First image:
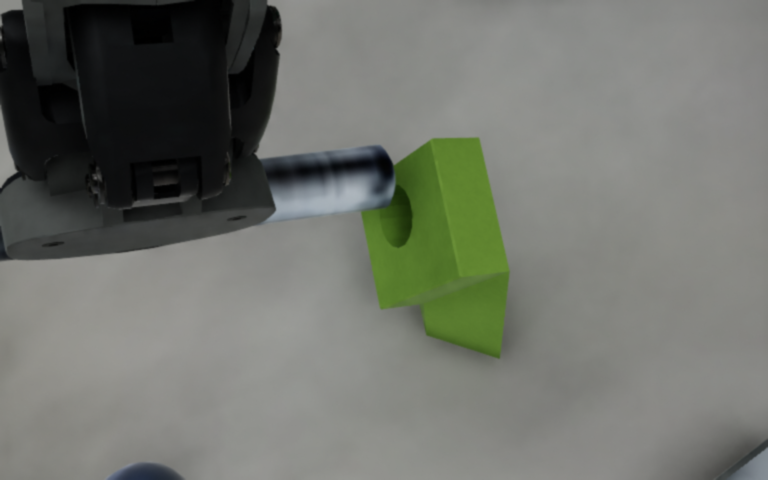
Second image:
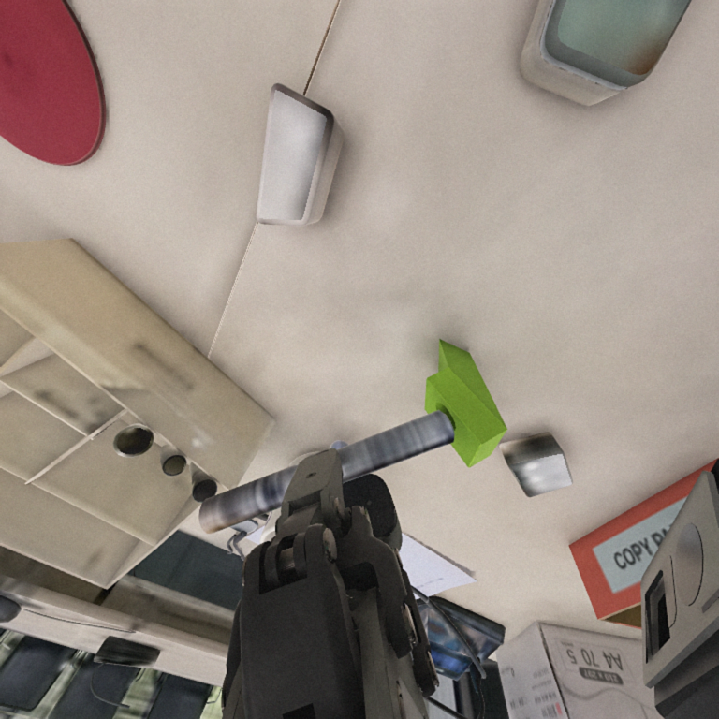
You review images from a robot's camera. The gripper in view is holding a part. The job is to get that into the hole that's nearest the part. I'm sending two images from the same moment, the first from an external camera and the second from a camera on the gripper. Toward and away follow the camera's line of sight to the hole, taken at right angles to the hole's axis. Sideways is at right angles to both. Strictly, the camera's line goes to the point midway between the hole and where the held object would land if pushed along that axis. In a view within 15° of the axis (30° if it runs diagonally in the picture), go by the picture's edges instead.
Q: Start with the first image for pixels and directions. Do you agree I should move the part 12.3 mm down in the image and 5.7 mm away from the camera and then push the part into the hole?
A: No. Tilt the part's tail end 4° up in the image and 8° toward the camera, pivoting on its leading end. Then make that move, and push it straight in.
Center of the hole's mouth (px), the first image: [395, 215]
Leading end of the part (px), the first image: [386, 175]
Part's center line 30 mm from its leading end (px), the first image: [290, 187]
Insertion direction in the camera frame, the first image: [0.86, -0.08, 0.50]
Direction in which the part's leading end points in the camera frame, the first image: [0.92, -0.14, 0.37]
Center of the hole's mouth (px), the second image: [445, 416]
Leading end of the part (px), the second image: [448, 424]
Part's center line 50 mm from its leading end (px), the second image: [366, 455]
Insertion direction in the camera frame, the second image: [0.89, -0.43, 0.16]
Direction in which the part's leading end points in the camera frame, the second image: [0.94, -0.34, 0.04]
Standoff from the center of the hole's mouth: 5.6 mm
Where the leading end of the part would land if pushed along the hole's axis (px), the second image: [456, 420]
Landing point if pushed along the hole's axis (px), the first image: [402, 174]
